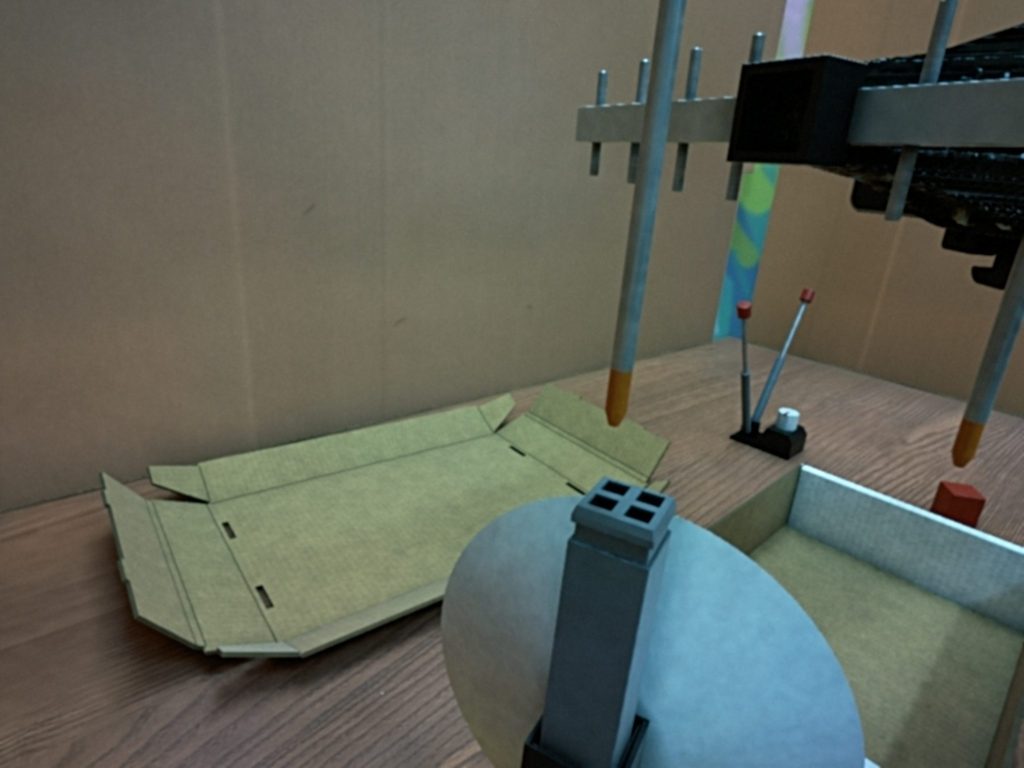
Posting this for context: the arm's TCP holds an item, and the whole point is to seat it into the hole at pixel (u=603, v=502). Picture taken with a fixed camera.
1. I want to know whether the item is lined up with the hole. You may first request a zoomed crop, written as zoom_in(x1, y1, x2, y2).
zoom_in(460, 330, 720, 590)
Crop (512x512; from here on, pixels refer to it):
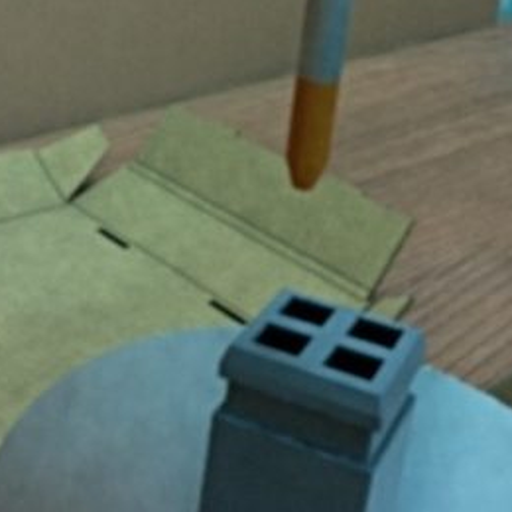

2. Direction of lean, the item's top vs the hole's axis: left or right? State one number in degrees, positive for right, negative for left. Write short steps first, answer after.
Leading end at [302, 188]
20 mm back along its center line: [325, 26]
If it were straight, that would be at [325, 27]
The difference has a component of 1.0 px left
At about 8.89 px/mm, that's 1.0 / 8.89 = 0.1 mm
Its top leans asin(0.1 / 20) = 0° that way
Final answer: 0

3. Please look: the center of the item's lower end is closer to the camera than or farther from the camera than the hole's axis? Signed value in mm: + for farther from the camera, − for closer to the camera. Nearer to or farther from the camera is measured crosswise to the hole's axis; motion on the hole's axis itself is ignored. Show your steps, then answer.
Leading end at [302, 188], hole at [282, 339]
Gap along the axis ≈ 17.0 mm
Pushed straight in, it lands at [284, 313]
Its miss has a component of 26.5 px farther from the camera
Scale that way ≈ 4.06 px/mm
Offset = 26.5 / 4.06 = 6.5 mm
Final answer: 6.5
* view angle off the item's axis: 70°
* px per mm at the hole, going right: 8.5
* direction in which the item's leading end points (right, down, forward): [-0.08, 0.95, 0.30]
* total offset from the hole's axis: 6.5 mm
